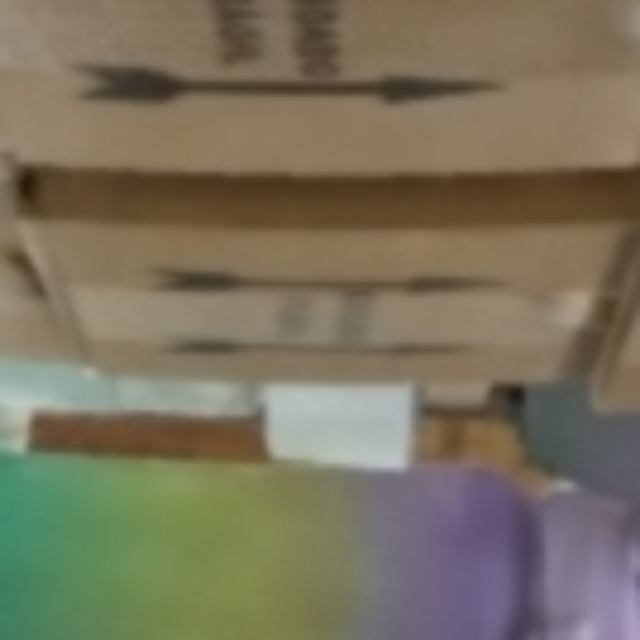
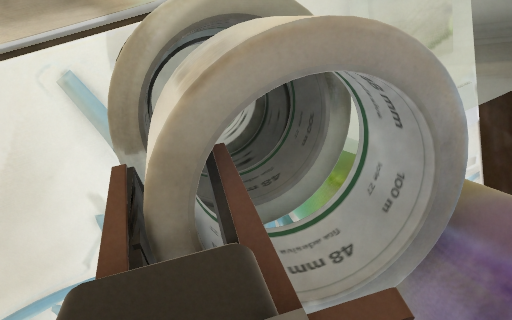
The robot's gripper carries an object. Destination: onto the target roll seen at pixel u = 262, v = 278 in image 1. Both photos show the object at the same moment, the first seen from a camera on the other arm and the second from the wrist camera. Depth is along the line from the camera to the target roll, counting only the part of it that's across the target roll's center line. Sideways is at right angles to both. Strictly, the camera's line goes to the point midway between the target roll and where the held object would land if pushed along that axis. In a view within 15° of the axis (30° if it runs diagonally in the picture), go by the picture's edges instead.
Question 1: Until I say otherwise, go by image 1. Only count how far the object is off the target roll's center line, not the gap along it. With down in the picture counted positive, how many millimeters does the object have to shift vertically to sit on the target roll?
-17.5 mm

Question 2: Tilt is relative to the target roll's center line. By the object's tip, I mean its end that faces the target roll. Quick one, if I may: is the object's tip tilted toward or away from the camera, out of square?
Away

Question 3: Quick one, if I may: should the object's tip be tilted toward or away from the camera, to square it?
Toward

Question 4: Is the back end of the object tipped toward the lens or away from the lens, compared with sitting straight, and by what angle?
Toward the lens, 4°

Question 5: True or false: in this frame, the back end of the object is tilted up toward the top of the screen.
False

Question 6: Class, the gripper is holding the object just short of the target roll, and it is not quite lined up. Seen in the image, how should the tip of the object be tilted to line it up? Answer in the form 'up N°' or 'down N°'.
down 5°

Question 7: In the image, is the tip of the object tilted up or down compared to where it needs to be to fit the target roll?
up
